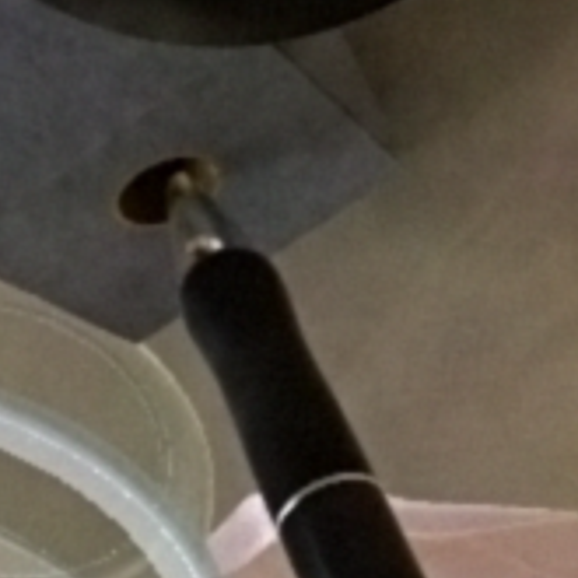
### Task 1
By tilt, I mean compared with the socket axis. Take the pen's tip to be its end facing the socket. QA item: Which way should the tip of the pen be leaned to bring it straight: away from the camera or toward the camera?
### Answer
The tip should be leaned 15° toward the camera.
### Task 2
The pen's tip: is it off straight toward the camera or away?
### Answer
Away, by 15°.
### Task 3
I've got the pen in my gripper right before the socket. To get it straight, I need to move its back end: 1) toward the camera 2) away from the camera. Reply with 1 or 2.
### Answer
2
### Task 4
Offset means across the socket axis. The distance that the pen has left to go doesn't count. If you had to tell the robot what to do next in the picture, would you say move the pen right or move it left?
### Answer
I'd say move it left.
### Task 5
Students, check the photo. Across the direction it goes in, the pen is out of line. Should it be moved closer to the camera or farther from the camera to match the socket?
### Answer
Farther
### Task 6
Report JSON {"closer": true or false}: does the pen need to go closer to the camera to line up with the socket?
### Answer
{"closer": false}
